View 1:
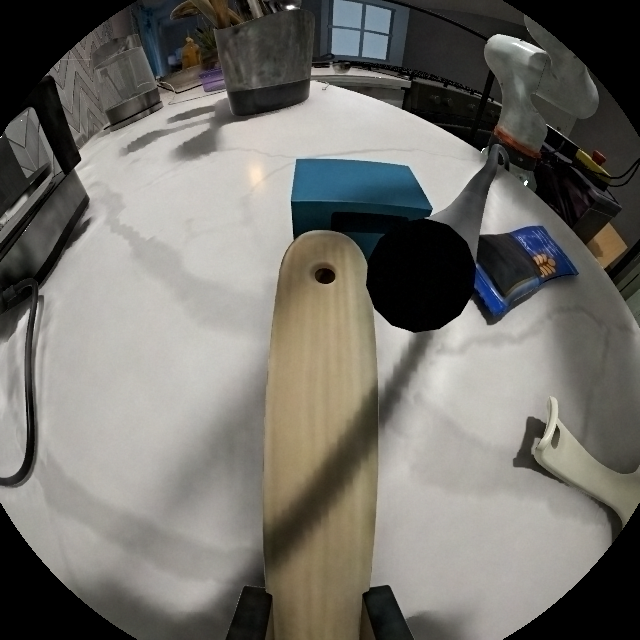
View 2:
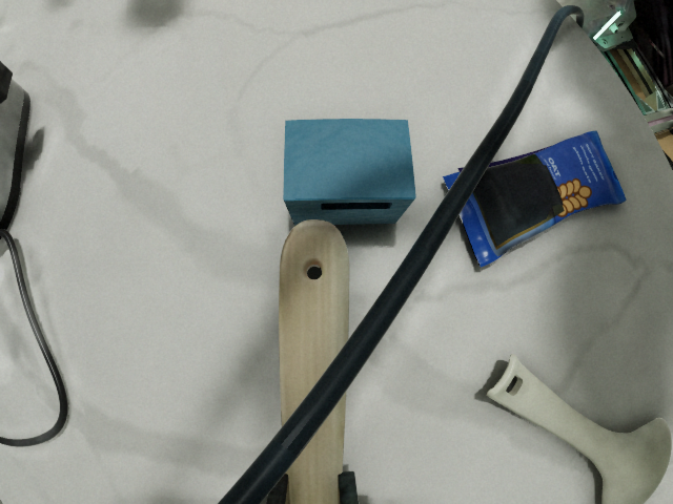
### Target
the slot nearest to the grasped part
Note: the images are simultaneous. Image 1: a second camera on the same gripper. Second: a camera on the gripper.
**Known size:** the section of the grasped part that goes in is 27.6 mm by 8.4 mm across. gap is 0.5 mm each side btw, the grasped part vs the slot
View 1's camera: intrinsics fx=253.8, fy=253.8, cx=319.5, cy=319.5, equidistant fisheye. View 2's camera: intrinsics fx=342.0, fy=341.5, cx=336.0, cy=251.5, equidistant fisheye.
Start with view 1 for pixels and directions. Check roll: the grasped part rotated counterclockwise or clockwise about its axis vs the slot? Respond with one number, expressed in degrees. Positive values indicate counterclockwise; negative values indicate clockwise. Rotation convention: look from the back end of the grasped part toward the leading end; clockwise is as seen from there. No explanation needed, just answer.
-2

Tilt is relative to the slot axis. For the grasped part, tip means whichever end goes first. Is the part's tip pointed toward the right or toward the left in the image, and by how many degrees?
Toward the right, 3°

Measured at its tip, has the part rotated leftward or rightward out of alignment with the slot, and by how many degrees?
Rightward, 3°
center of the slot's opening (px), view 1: [370, 223]
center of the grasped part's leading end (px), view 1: [325, 236]
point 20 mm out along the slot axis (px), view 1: [378, 263]
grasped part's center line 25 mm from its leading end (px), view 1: [323, 295]
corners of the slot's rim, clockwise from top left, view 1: [331, 211], [409, 216], [403, 235], [330, 231]
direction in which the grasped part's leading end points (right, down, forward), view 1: [0.04, -0.88, 0.47]
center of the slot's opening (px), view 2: [356, 206]
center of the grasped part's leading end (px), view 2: [316, 220]
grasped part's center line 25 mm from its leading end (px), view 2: [313, 282]
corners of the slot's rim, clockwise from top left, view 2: [320, 203], [393, 202], [389, 208], [320, 209]
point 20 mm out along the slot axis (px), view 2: [358, 255]
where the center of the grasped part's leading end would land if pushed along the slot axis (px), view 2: [316, 208]
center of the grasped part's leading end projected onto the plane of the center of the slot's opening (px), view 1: [325, 227]

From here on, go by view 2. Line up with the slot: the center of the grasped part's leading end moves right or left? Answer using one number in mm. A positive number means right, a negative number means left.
16.4

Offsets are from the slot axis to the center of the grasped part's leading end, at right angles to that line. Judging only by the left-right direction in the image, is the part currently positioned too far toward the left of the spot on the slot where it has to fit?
Yes

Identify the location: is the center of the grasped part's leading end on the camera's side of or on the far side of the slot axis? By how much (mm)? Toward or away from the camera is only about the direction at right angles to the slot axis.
2.4 mm to the far side
